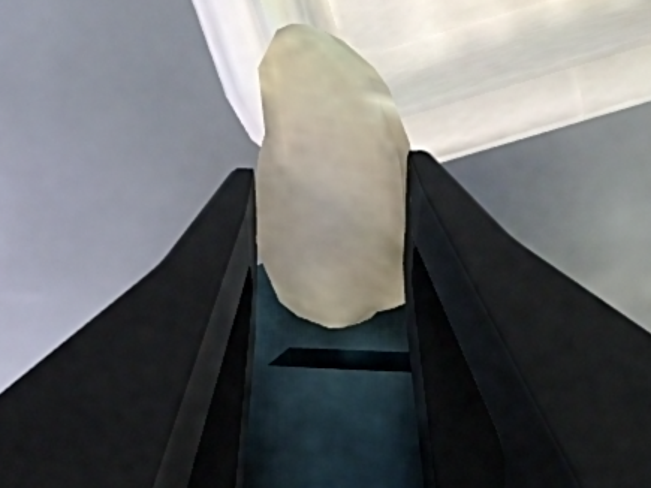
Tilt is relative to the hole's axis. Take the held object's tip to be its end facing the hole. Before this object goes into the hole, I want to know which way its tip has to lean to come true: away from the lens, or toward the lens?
Away from the lens
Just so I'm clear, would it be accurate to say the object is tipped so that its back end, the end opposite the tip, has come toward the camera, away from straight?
No
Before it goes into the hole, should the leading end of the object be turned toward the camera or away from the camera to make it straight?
away
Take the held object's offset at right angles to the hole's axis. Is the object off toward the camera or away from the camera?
away from the camera
